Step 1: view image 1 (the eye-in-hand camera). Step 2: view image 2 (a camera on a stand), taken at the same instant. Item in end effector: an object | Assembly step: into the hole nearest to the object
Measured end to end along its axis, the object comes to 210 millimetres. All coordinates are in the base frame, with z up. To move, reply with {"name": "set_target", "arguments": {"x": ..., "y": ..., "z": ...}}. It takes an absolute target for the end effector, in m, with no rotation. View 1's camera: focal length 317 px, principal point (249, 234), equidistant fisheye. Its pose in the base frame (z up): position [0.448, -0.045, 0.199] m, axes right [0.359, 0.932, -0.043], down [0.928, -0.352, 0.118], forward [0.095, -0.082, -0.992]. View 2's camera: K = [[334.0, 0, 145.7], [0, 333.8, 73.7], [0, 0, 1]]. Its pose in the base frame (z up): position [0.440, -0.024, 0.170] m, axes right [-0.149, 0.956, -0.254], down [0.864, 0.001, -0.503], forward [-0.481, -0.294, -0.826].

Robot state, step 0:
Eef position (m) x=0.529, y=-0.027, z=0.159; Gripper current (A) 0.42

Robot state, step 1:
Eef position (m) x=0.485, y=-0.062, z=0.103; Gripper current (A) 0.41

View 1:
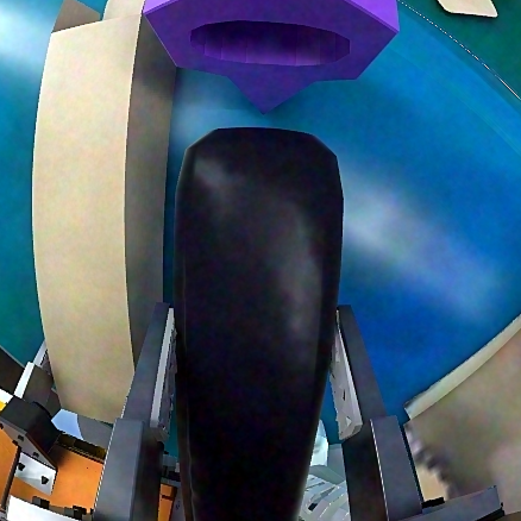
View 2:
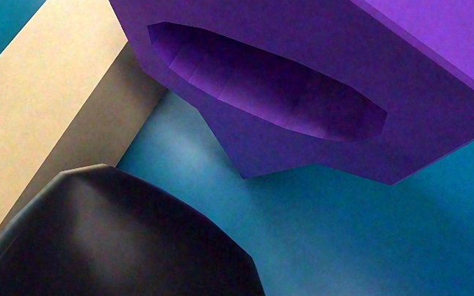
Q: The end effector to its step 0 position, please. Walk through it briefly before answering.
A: Now at x=0.485, y=-0.062, z=0.103
Move by x=0.044, y=0.035, z=0.056
x: 0.485 + 0.044 = 0.529
y: -0.062 + 0.035 = -0.027
z: 0.103 + 0.056 = 0.159
Final answer: {"name": "set_target", "arguments": {"x": 0.529, "y": -0.027, "z": 0.159}}
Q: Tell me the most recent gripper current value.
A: 0.41 A
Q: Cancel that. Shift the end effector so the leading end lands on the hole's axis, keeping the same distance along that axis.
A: {"name": "set_target", "arguments": {"x": 0.485, "y": -0.062, "z": 0.103}}
